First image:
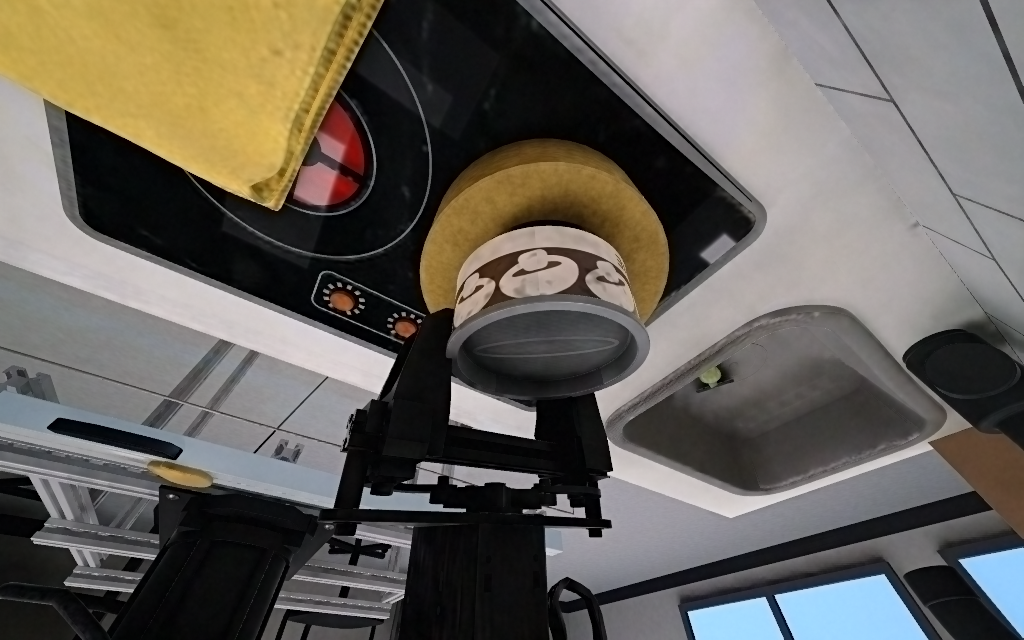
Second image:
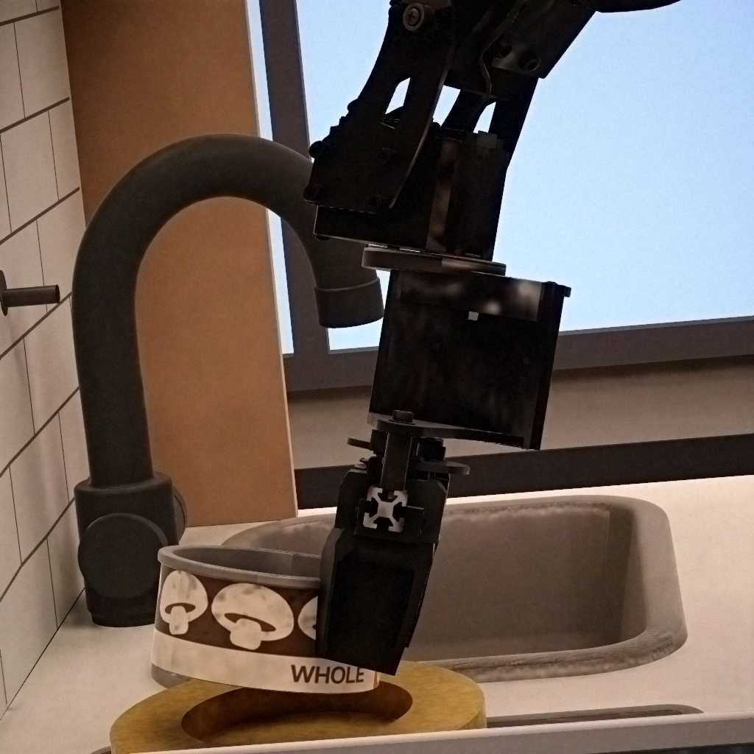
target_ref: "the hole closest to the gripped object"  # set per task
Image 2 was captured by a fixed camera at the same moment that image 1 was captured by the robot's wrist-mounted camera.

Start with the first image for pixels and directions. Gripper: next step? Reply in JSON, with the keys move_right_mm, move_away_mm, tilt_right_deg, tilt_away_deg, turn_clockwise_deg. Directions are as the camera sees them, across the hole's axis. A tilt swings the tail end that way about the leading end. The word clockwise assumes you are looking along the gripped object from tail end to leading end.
{"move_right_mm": 1.0, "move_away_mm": 10.2, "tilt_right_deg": 1, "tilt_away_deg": -14, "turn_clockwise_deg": 0}
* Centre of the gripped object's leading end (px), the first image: (540, 291)
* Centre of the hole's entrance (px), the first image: (542, 290)
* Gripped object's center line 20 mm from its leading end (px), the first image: (544, 335)
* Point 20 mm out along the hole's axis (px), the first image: (546, 321)
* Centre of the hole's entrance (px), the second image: (296, 710)
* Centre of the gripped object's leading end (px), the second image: (264, 672)
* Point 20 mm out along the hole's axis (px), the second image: (289, 642)
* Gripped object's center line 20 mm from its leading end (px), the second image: (272, 601)
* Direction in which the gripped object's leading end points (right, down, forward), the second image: [-0.11, 0.99, 0.04]
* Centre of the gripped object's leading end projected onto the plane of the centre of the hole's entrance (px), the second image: (269, 720)
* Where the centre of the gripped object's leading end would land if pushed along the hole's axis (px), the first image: (538, 271)
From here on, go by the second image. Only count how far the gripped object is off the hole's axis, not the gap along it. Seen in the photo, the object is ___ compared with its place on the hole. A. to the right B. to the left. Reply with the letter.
B
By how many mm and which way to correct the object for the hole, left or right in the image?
7.8 mm right
